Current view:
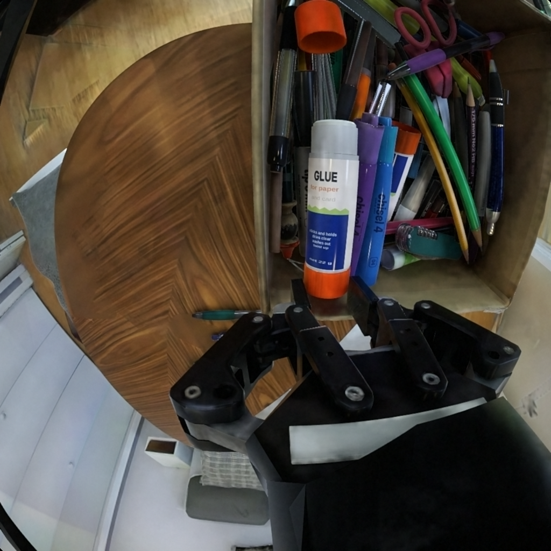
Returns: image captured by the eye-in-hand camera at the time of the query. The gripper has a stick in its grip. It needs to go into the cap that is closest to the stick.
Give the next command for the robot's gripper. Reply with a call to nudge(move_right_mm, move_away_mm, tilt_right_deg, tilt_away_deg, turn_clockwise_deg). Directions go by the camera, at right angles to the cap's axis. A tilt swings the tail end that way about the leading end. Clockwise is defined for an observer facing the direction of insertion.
nudge(-0.1, 0.2, 6, -7, 0)
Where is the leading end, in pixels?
(334, 122)
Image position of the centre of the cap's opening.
(322, 43)
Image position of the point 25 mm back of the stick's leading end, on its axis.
(334, 168)
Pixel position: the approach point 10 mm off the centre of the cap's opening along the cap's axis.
(324, 56)
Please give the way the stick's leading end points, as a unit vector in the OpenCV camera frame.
[-0.01, -0.92, -0.40]
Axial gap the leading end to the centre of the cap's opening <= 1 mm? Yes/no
no
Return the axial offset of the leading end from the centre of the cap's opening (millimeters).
52.0
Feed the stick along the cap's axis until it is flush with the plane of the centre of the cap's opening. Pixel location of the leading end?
(322, 42)
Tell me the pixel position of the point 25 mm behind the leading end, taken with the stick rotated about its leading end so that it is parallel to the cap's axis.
(339, 167)
